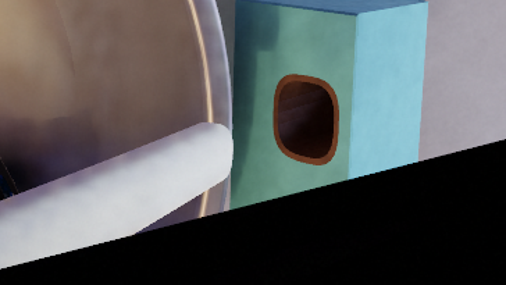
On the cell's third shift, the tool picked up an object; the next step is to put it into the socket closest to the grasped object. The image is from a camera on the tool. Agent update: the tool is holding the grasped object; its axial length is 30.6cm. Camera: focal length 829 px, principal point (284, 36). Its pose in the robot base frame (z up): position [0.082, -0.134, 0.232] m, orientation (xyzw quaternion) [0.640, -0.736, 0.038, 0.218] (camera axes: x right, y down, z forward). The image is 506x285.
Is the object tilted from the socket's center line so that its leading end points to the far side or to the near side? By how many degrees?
far side, 17°
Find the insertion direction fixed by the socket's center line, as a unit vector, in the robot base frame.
[-0.16, -0.84, -0.52]
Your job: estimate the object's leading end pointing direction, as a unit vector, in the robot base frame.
[-0.23, -0.63, -0.74]
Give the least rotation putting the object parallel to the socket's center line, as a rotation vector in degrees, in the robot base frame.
[-17, 0, 5]
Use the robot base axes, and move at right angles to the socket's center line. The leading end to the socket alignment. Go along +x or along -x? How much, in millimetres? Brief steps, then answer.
Move toward the bottom of the picture ≈ -0.1 mm, along [-0.90, -0.09, 0.42]
Move to the far side ≈ -0.1 mm, along [-0.40, 0.54, -0.74]
x: -0.1 × -0.9 + -0.1 × -0.4 = 0.1 mm
Answer: +x, 0.1 mm
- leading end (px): (213, 150)
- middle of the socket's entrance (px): (305, 119)
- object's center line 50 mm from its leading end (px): (60, 221)
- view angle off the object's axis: 27°
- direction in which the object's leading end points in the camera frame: [0.33, -0.06, 0.94]
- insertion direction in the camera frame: [0.59, -0.11, 0.80]
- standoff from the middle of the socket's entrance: 30.5 mm
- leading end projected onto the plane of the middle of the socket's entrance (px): (305, 119)
